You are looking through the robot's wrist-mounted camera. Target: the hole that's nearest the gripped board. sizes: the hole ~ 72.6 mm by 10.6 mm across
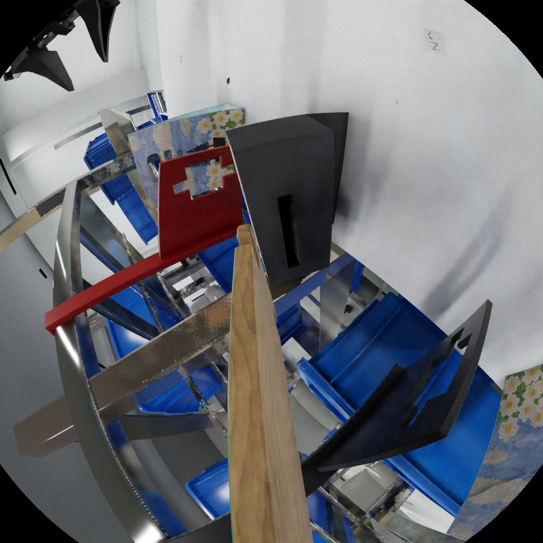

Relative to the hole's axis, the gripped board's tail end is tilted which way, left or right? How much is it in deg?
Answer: Left, 4 degrees
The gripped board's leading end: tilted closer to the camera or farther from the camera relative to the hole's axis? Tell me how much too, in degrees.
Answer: Farther, 18 degrees
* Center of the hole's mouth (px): [290, 236]
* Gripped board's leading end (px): [258, 273]
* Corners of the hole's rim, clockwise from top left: [277, 197], [293, 193], [300, 265], [288, 268]
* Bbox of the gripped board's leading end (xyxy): [239, 223, 274, 311]
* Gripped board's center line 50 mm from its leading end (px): [264, 333]
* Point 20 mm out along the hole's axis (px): [299, 255]
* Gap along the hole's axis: 26.1 mm
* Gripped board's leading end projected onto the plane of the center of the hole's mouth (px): [250, 245]
